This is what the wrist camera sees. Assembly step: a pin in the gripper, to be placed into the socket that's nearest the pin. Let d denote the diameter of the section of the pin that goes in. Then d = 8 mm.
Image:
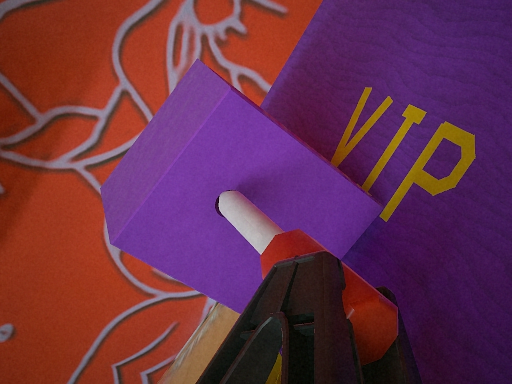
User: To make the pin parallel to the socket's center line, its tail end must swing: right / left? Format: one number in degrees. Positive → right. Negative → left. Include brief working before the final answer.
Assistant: Leading end at (225,197)
50 mm back along its center line: (300,269)
If it were straight, that would be at (283,286)
The difference has a component of 17.0 px right
At about 4.34 px/mm, that's 17.0 / 4.34 = 3.9 mm
Its tail end leans asin(3.9 / 50) = 4° that way, so its leading end points left
Final answer: -4

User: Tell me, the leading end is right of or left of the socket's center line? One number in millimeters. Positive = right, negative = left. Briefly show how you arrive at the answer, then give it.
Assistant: Leading end at (225,197), socket at (229,204)
Gap along the axis ≈ 5.1 mm
Pushed straight in, it lands at (220,190)
Its miss has a component of 8.9 px left
Scale that way ≈ 3.21 px/mm
Offset = 8.9 / 3.21 = 2.8 mm
Final answer: -2.8

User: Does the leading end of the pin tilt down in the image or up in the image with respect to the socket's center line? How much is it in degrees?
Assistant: down, 4°

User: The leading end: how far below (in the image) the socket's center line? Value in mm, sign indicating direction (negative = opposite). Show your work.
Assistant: Leading end at (225,197), socket at (229,204)
Gap along the axis ≈ 5.1 mm
Pushed straight in, it lands at (220,190)
Its miss has a component of 14.7 px up in the image
Scale that way ≈ 3.0 px/mm
Offset = 14.7 / 3.0 = 4.9 mm
Final answer: -4.9
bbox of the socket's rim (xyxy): [214, 189, 244, 218]
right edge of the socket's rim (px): (244,202)
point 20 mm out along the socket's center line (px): (249,233)
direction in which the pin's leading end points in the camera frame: [-0.37, -0.31, 0.87]
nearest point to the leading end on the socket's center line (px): (234,210)
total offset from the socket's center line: 5.6 mm
